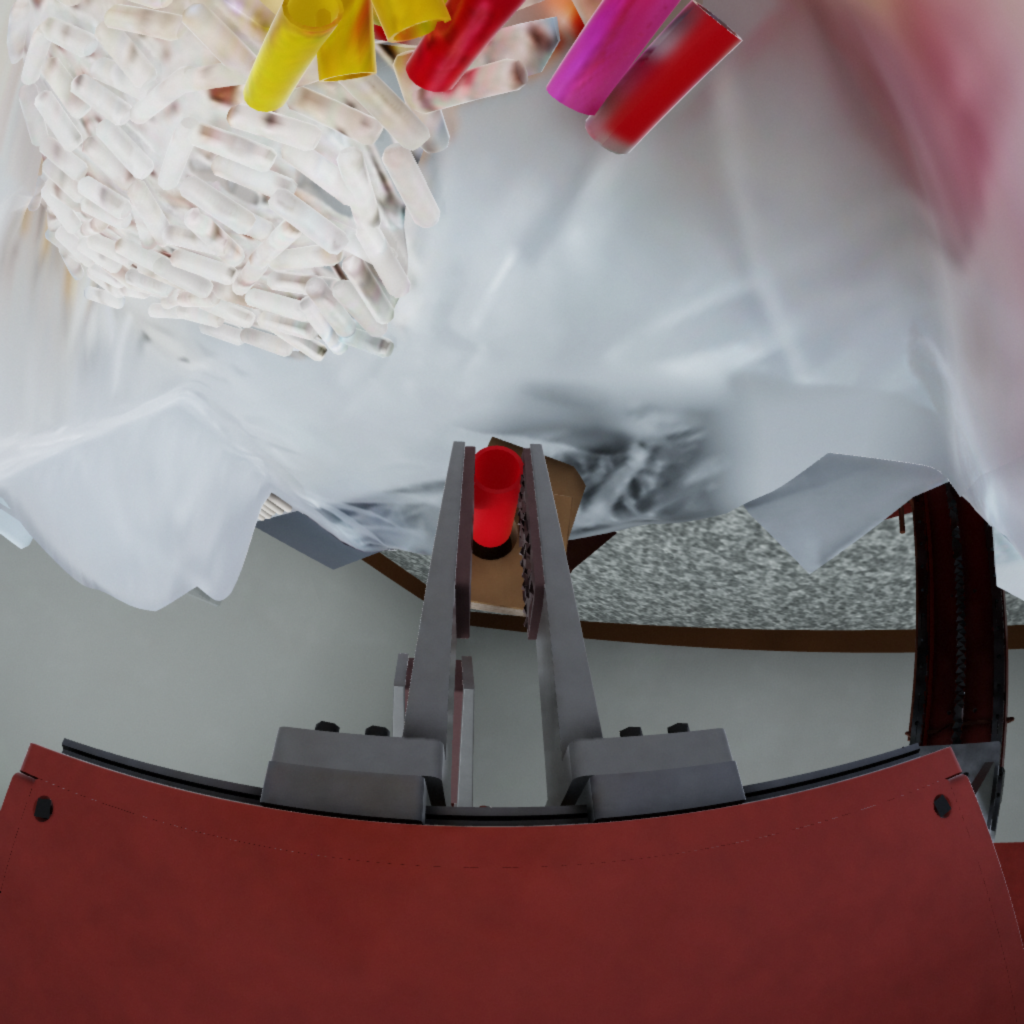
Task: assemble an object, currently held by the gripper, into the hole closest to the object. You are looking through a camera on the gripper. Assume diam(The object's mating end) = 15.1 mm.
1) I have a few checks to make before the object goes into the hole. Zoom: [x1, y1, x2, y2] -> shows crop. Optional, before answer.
[410, 460, 550, 600]
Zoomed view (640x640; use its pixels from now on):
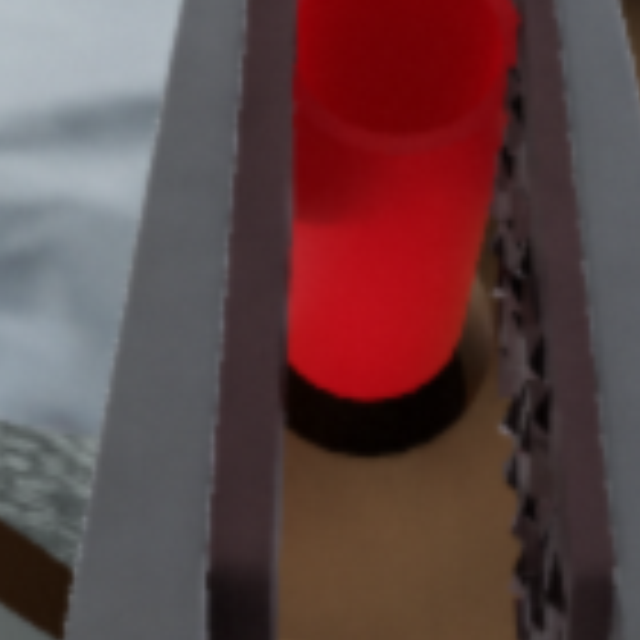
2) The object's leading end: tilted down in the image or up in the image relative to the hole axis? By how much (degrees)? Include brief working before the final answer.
Leading end at (367, 314)
30 mm back along its center line: (386, 143)
If it were straight, that would be at (386, 219)
The difference has a component of 78.4 px up in the image
At about 14.68 px/mm, that's 78.4 / 14.68 = 5.3 mm
Its rear end leans asin(5.3 / 30) = 10° that way, so its leading end points down in the image
Answer: 10° down
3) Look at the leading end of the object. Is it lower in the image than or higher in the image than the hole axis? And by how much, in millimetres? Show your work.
Leading end at (367, 314), hole at (367, 332)
Gap along the axis ≈ 3.0 mm
Pushed straight in, it lands at (365, 321)
Its miss has a component of 10.5 px up in the image
Scale that way ≈ 12.41 px/mm
Offset = 10.5 / 12.41 = 0.8 mm
Answer: 0.8 mm higher
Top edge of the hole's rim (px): (368, 209)
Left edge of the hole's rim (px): (240, 329)
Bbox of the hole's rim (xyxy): [240, 209, 493, 457]
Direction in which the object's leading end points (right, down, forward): [-0.08, 0.41, 0.91]
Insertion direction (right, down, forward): [-0.08, 0.24, 0.97]
